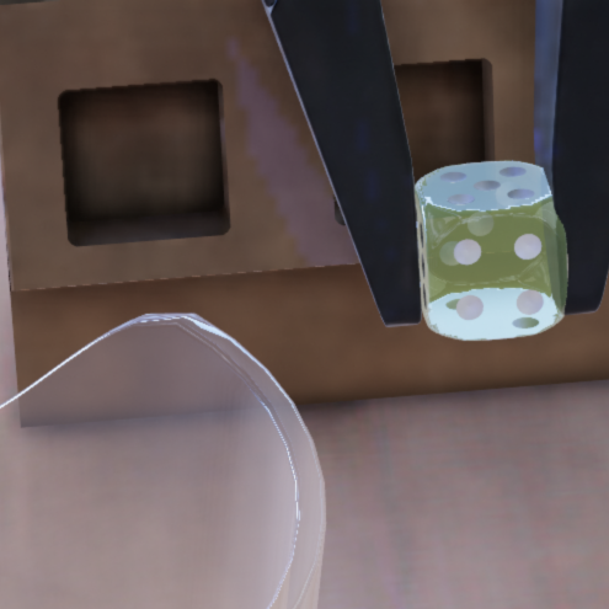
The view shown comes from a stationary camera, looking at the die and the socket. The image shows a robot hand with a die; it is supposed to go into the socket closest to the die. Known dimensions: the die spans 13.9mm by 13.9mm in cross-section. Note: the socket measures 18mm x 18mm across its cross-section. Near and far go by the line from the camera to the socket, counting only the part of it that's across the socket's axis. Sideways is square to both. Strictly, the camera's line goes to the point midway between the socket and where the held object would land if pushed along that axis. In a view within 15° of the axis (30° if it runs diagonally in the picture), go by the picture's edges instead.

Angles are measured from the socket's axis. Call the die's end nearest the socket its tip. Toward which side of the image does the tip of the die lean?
Right
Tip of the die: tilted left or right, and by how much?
Right by 2.0°
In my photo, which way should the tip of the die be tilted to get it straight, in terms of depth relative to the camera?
Away from the camera
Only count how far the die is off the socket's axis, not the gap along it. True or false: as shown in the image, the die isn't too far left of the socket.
True
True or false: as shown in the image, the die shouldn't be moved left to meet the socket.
False
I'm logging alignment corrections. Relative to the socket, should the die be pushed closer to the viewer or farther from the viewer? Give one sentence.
It should be pushed farther from the viewer.
